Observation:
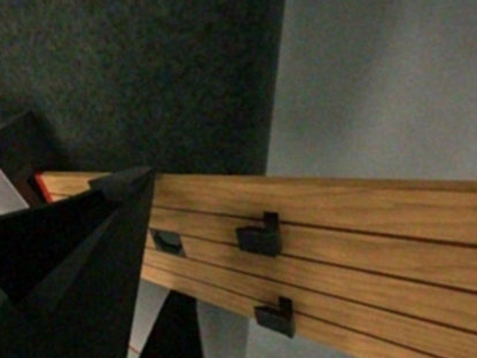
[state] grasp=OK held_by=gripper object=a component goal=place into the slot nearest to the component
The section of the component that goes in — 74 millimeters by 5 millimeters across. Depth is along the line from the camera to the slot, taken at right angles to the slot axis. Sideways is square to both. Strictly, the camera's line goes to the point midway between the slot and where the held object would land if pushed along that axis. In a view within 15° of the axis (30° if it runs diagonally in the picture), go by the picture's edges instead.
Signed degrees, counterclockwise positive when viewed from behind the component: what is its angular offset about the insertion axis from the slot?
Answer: -8
